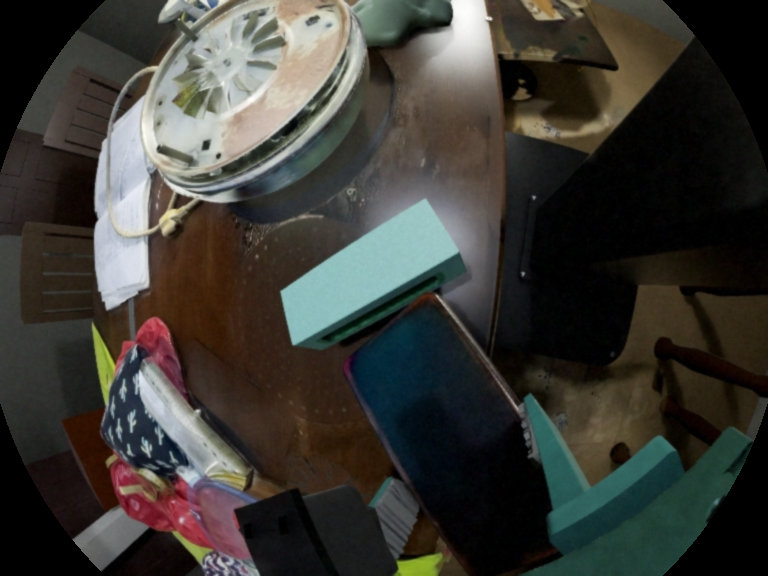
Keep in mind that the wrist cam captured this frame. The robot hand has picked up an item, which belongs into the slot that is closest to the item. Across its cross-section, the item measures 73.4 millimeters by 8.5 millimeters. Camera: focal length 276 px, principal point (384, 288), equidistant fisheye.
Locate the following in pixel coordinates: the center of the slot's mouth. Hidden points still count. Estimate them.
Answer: (378, 312)

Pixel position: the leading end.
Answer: (384, 328)

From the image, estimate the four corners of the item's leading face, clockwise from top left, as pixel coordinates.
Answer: (341, 361), (425, 288), (430, 292), (349, 361)

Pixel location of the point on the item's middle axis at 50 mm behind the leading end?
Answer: (432, 405)

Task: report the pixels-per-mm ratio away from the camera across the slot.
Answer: 0.6

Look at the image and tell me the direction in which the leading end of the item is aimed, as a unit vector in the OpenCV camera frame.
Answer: [-0.48, -0.72, 0.50]

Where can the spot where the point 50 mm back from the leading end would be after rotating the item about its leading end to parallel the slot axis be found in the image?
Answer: (418, 412)

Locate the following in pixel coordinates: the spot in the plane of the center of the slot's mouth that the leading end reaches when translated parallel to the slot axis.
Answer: (377, 311)

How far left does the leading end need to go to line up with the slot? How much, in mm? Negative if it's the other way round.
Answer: -0.5

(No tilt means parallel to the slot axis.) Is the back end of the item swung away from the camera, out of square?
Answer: No

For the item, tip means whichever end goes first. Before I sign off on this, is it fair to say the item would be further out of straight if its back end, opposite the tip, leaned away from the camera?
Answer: No

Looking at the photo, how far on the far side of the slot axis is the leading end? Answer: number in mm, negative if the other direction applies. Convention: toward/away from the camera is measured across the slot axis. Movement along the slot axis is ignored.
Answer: -2.3

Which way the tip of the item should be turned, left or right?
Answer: It should be turned to the right.

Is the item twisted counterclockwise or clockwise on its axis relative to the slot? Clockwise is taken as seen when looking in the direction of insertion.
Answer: Counterclockwise

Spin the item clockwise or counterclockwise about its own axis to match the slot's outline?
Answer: Clockwise

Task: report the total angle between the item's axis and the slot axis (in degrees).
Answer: 11°
